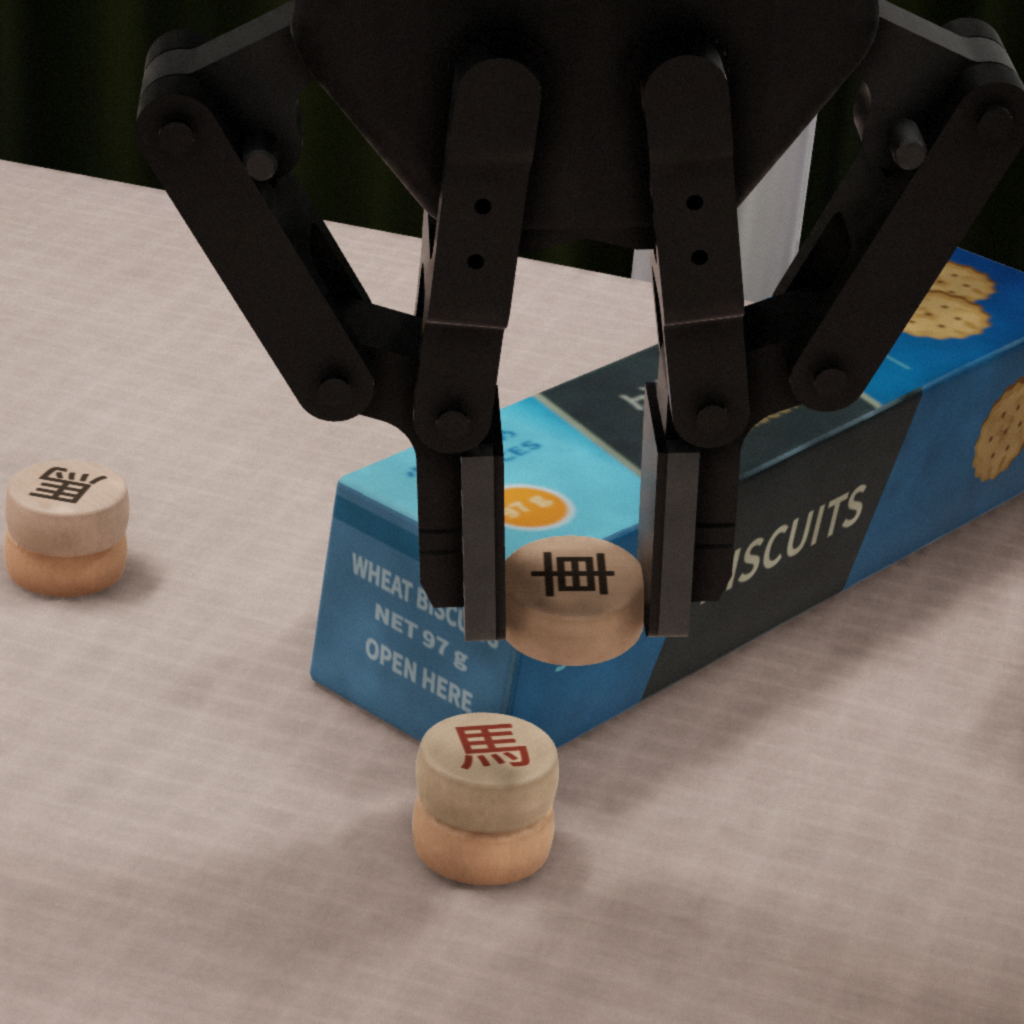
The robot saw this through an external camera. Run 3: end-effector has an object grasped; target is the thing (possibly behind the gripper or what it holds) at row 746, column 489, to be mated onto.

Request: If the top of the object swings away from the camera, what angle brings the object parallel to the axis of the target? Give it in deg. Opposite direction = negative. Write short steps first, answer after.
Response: Leading end at [571, 625]
10 mm back along its center line: [572, 576]
If it were straight, that would be at [575, 573]
The difference has a component of 3.1 px toward the camera
At about 2.88 px/mm, that's 3.1 / 2.88 = 1.1 mm
Its top leans asin(1.1 / 10) = 6° that way, so its leading end points away from the camera
Final answer: 6
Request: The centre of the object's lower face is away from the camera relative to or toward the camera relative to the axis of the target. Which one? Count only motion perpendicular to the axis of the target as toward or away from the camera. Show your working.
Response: Leading end at [571, 625], target at [489, 746]
Gap along the axis ≈ 31.0 mm
Pushed straight on, it lands at [556, 780]
Its miss has a component of 27.7 px toward the camera
Scale that way ≈ 3.1 px/mm
Offset = 27.7 / 3.1 = 8.9 mm
Final answer: toward
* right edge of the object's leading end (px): [644, 628]
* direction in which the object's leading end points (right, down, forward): [-0.01, 0.83, 0.55]
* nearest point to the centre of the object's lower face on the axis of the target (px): [501, 593]
